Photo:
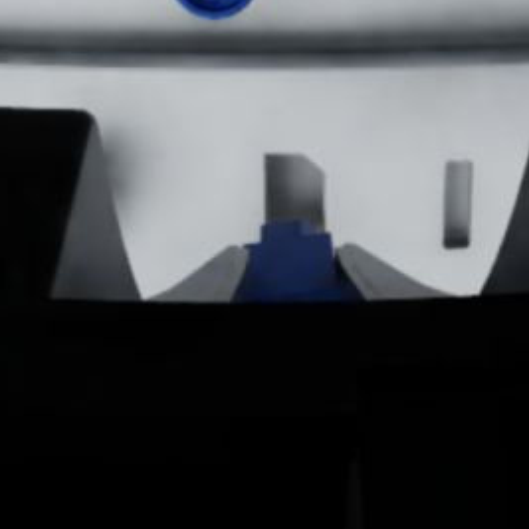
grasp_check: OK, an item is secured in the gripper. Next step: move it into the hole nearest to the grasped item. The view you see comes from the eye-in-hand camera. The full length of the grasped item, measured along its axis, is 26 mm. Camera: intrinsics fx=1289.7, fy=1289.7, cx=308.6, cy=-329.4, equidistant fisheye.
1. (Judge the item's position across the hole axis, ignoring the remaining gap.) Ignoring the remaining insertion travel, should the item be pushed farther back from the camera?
Yes.
